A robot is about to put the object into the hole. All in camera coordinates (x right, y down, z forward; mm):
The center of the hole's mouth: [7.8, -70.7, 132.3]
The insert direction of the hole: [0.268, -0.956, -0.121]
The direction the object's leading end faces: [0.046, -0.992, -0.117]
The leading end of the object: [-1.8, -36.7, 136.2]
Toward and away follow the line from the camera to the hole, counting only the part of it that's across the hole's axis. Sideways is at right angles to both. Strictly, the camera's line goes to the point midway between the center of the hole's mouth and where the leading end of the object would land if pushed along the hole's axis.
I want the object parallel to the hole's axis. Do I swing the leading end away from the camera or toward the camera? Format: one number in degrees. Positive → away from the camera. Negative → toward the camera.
-1

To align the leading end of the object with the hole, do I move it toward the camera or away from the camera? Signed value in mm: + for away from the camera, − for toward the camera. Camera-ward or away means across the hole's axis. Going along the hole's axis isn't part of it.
0.5

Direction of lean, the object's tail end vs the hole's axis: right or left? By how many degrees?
Right, 13 degrees
